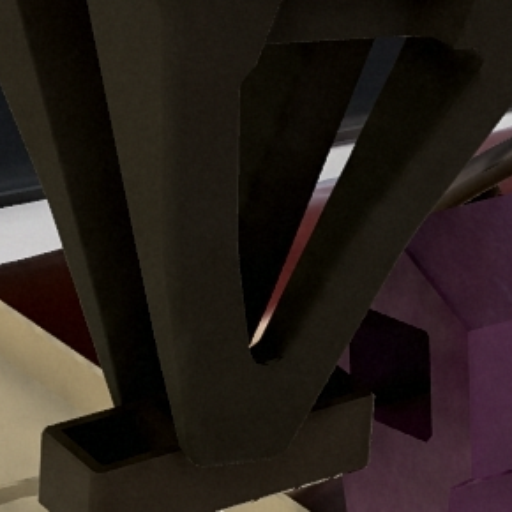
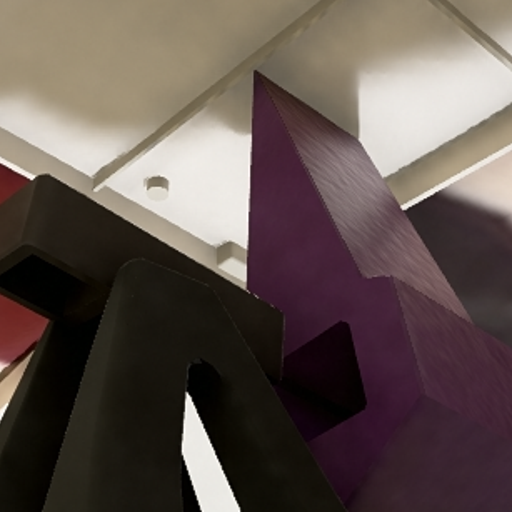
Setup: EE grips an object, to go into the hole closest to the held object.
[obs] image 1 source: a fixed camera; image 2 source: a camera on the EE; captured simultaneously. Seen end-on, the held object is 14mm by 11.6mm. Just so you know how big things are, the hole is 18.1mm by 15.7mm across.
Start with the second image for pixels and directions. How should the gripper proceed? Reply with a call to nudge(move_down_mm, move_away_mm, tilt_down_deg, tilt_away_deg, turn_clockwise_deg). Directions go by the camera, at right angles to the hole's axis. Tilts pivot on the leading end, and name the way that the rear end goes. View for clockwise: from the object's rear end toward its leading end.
nudge(-0.1, -3.4, 2, 0, -12)
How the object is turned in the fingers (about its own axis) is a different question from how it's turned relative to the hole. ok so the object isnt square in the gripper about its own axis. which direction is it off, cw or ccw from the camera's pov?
cw
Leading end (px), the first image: (345, 408)
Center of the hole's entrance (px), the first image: (389, 371)
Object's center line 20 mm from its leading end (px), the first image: (219, 445)
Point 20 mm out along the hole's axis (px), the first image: (267, 404)
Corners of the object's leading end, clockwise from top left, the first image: (318, 347), (379, 394), (373, 470), (312, 423)
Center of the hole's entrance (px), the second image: (310, 388)
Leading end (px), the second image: (252, 359)
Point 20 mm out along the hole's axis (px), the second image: (209, 337)
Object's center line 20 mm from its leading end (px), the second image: (149, 301)
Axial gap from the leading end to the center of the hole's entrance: 9.1 mm
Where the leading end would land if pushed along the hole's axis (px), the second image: (296, 381)
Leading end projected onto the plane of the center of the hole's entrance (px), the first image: (401, 393)
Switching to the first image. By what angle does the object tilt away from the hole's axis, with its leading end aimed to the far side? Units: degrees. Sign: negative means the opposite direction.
-1
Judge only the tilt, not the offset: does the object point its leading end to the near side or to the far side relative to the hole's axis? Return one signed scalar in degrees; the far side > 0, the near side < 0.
-1
